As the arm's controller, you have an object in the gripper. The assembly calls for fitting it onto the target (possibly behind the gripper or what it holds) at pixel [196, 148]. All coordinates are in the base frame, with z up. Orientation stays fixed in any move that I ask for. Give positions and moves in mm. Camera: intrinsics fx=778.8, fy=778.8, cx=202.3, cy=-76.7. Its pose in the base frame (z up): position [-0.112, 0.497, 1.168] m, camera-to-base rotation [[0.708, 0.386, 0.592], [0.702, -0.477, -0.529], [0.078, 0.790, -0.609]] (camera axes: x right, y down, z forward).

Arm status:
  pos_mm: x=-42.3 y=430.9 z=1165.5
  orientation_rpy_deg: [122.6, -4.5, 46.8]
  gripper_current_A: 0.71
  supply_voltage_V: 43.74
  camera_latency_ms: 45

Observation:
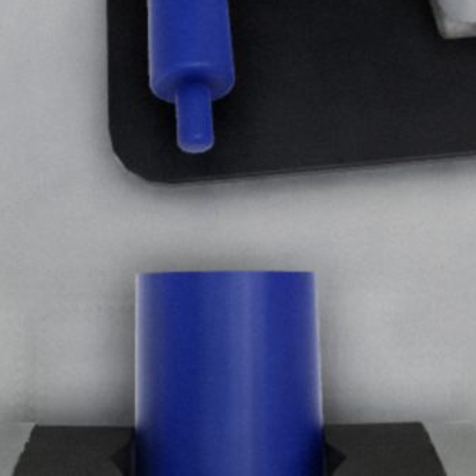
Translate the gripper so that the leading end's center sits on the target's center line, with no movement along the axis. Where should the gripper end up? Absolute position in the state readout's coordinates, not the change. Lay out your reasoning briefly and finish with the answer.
Now at x=-42.3 y=430.9 z=1165.5
Move by x=1.2 y=-4.2 z=0.0
x: -42.3 + 1.2 = -41.1
y: 430.9 - 4.2 = 426.7
z: 1165.5 + 0.0 = 1165.5
Final answer: x=-41.1 y=426.7 z=1165.5
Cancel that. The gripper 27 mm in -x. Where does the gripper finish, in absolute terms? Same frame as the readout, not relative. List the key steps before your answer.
Now at x=-42.3 y=430.9 z=1165.5
Move by x=-27.0 y=0.0 z=0.0
x: -42.3 - 27.0 = -69.3
y: 430.9 + 0.0 = 430.9
z: 1165.5 + 0.0 = 1165.5
Final answer: x=-69.3 y=430.9 z=1165.5
